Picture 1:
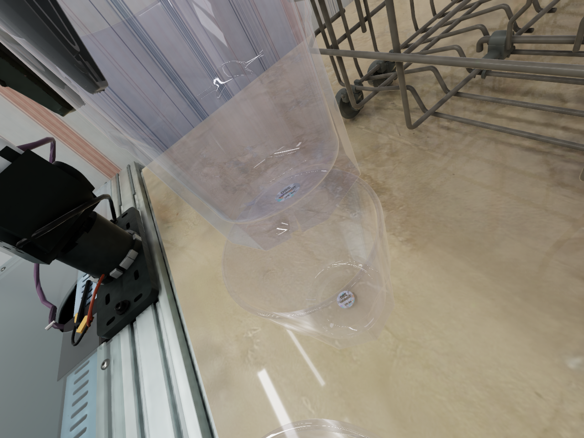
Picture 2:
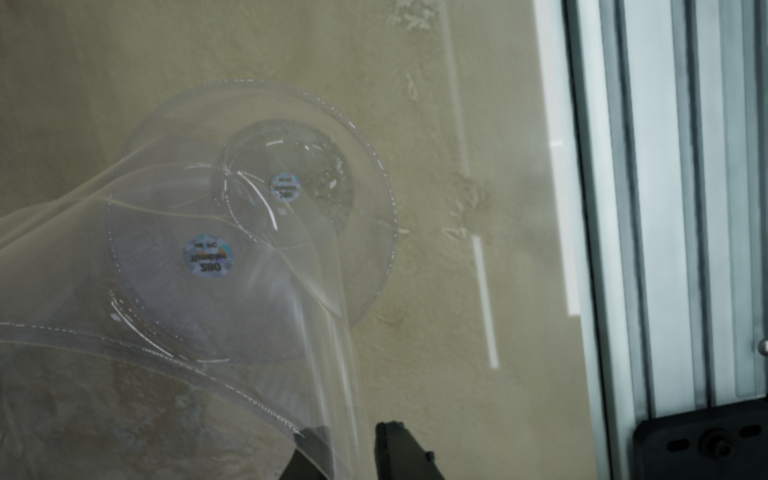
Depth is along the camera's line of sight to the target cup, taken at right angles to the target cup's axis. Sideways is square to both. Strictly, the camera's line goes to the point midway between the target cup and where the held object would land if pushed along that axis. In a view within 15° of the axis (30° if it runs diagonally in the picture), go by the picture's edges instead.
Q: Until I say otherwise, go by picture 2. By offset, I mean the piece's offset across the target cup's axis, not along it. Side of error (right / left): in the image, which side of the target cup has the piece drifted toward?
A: Left

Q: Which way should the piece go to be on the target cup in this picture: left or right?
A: right

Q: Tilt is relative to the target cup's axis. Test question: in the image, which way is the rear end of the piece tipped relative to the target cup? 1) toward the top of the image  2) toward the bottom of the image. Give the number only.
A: 2

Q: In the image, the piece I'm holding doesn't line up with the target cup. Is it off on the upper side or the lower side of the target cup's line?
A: lower
